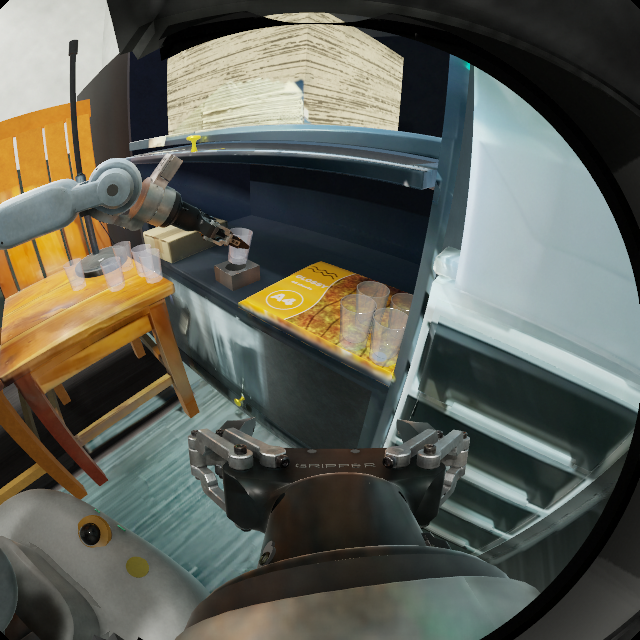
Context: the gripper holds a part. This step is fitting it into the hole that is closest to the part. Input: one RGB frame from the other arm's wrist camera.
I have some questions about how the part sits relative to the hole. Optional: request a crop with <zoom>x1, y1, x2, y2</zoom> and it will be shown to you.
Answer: <zoom>170, 220, 270, 320</zoom>
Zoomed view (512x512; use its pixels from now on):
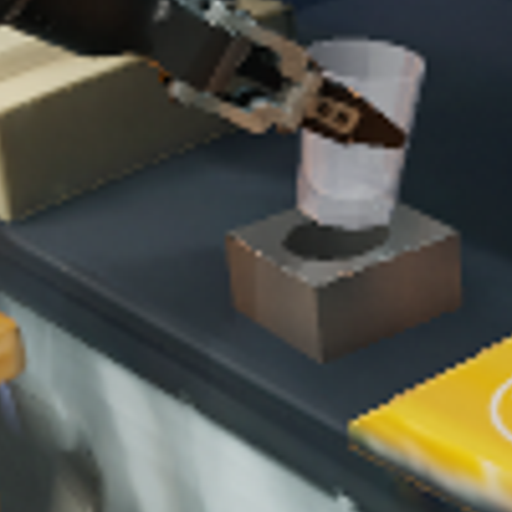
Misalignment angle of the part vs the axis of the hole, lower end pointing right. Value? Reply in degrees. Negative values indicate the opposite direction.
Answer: -9.8
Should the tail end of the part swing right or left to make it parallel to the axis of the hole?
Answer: Left
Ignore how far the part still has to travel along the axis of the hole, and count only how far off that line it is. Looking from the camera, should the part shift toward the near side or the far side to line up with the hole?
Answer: Near side
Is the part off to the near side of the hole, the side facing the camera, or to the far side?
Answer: far
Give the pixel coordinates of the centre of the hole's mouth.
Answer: [336, 237]
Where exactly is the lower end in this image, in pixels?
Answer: [346, 210]
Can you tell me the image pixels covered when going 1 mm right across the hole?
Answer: 2.3
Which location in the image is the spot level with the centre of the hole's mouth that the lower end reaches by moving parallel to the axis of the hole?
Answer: [347, 216]
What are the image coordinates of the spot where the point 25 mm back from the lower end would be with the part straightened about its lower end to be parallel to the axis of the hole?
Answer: [342, 156]
